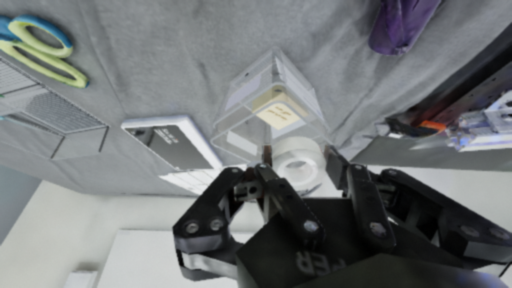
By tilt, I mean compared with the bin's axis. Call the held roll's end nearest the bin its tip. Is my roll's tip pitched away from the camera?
Yes.
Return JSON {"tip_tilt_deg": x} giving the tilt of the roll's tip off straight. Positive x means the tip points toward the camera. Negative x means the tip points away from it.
{"tip_tilt_deg": -22}
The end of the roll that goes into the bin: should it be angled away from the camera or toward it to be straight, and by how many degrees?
Toward the camera, 22°
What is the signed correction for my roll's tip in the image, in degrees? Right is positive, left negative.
4°
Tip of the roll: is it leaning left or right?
Left.
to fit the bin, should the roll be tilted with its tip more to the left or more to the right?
right
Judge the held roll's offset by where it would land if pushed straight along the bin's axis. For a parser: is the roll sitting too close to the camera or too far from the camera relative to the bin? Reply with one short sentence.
It is too close to the camera.
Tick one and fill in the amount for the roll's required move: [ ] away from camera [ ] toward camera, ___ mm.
Away from camera, 3.4 mm
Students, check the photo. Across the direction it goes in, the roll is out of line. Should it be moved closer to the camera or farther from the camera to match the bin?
Farther
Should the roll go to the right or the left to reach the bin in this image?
The left
